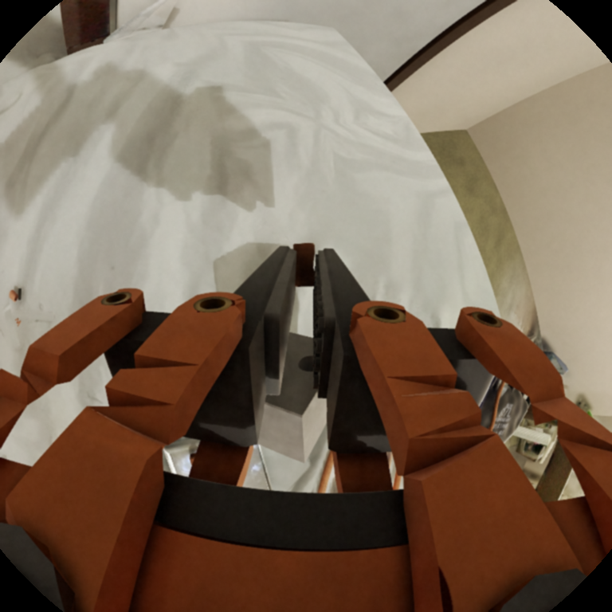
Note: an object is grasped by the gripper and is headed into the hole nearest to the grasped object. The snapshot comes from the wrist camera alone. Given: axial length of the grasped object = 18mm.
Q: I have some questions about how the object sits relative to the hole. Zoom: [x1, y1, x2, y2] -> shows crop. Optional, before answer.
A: [220, 200, 410, 390]
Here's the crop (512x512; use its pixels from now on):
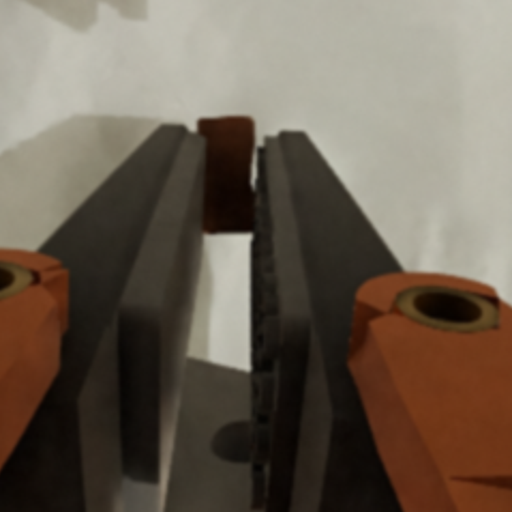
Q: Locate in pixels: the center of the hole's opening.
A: [245, 441]
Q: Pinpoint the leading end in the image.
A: [229, 234]
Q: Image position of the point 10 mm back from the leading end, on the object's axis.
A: [227, 167]
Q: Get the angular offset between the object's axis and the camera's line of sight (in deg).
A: 82
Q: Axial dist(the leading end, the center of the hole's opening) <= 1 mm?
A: No
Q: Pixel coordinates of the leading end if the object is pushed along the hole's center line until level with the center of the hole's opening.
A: [234, 407]
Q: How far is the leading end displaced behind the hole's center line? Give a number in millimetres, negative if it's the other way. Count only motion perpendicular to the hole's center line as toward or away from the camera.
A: 9.1
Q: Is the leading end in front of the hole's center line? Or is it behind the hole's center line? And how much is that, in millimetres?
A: 9.1 mm behind
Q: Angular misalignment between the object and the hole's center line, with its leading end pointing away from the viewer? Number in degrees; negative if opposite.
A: -15
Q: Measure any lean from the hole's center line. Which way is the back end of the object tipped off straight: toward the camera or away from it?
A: The back end is tipped away from the camera.
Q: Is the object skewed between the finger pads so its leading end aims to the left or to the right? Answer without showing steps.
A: Right
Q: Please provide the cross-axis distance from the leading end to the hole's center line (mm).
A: 9.3
